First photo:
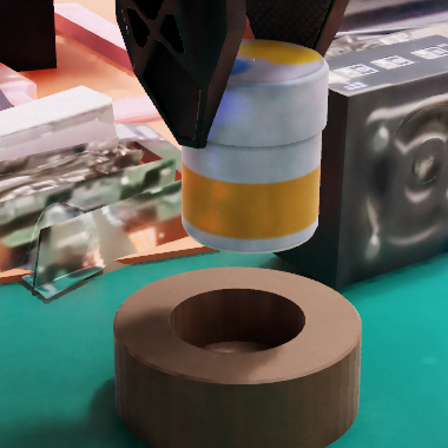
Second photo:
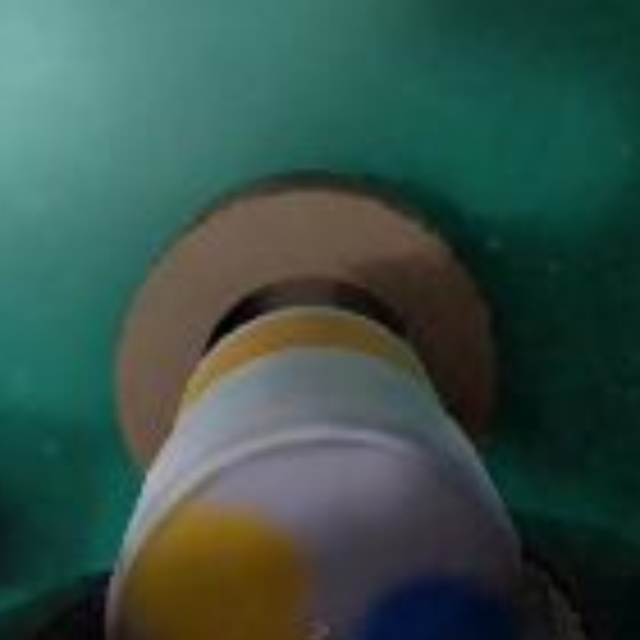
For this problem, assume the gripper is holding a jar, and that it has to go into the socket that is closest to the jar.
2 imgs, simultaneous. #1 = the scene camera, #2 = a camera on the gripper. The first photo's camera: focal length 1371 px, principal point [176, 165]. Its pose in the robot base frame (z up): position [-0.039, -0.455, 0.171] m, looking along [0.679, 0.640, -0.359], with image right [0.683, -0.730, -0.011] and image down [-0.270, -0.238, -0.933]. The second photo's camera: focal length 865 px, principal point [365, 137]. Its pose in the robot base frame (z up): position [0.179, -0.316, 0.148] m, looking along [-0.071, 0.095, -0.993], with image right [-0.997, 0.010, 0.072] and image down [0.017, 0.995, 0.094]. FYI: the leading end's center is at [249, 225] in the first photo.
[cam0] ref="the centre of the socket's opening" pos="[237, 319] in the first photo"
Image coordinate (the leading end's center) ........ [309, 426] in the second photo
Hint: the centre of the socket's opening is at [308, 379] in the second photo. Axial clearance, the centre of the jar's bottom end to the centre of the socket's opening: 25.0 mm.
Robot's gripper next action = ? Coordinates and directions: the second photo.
Move the jar 0.0037 m away from the camera. Then slide it straight in.
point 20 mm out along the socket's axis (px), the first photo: [237, 241]
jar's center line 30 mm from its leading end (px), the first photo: [253, 100]
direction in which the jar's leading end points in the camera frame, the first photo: [0.00, 0.93, 0.37]
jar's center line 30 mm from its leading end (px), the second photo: [311, 566]
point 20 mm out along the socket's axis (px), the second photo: [309, 437]
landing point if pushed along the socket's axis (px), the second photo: [308, 356]
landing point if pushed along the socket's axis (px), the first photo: [248, 324]
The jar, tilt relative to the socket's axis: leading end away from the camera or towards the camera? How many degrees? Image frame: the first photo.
away, 1°
